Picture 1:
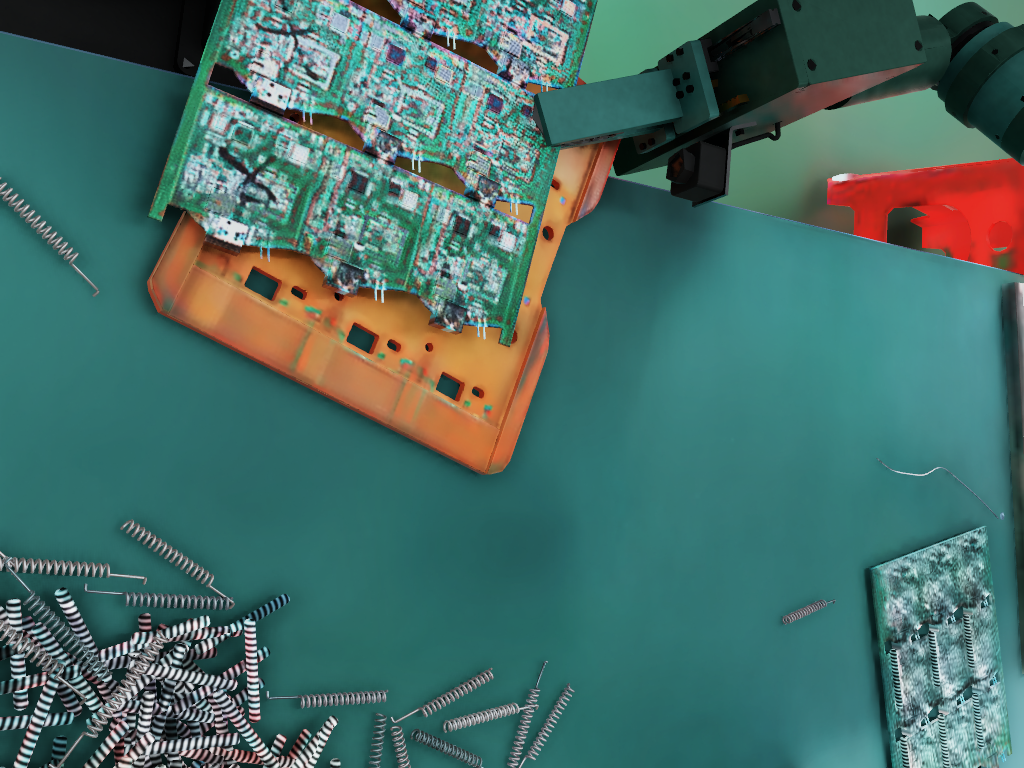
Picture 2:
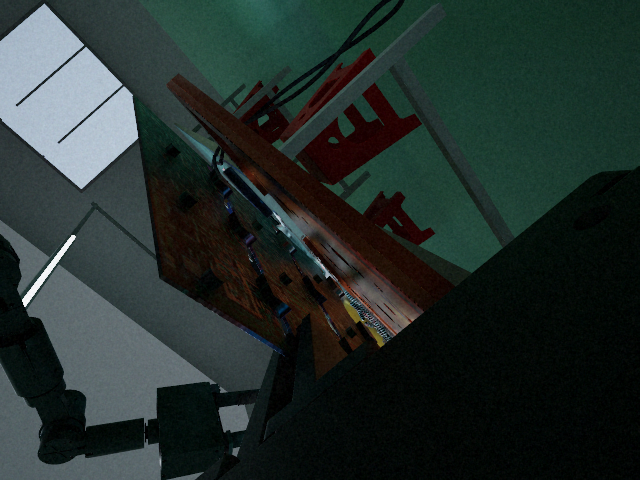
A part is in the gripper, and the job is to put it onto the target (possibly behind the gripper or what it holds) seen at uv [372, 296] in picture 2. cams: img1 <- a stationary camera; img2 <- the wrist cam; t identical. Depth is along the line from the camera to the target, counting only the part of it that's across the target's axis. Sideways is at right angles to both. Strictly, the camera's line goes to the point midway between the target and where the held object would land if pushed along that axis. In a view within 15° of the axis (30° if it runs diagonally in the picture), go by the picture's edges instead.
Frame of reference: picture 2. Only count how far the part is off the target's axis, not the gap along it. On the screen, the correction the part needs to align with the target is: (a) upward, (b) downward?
(b) downward
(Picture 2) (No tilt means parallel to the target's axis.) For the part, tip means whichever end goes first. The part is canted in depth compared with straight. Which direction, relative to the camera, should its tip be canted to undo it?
Away from the camera
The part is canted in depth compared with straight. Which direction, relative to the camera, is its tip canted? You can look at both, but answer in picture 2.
Toward the camera
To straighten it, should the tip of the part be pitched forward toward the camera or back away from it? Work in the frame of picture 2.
The tip should be pitched back away from the camera.
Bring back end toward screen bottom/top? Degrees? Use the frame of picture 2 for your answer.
Toward screen bottom, 3°
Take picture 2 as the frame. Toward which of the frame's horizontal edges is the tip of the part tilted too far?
Toward the bottom edge
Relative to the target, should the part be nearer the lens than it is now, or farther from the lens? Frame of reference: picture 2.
Nearer
